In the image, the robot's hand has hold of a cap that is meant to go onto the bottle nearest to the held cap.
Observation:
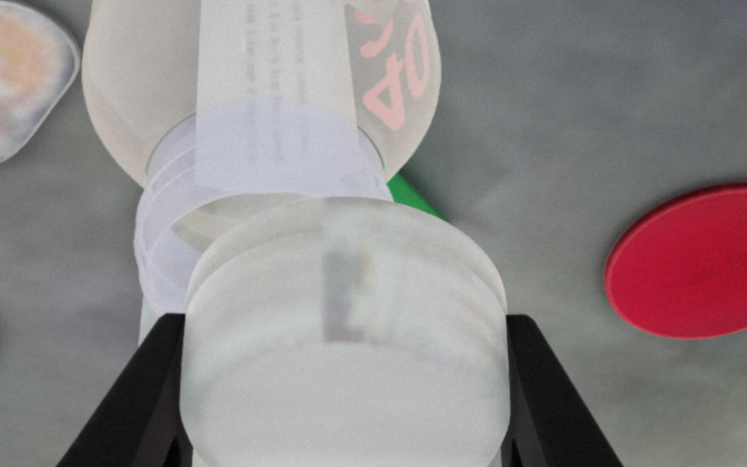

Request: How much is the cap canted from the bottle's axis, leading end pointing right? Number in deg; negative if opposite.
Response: 5
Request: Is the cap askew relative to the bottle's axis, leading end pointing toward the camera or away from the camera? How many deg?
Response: away, 1°
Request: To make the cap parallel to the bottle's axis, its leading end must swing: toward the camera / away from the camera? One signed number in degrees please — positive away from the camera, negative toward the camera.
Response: -1
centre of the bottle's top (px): [267, 278]
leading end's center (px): [345, 304]
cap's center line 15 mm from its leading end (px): [344, 397]
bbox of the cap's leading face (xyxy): [188, 190, 504, 399]
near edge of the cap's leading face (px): [343, 189]
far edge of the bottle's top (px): [274, 357]
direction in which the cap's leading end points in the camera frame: [0.04, -0.67, 0.74]
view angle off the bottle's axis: 49°
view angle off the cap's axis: 49°
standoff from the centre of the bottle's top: 5 mm
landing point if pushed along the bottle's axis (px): [343, 276]
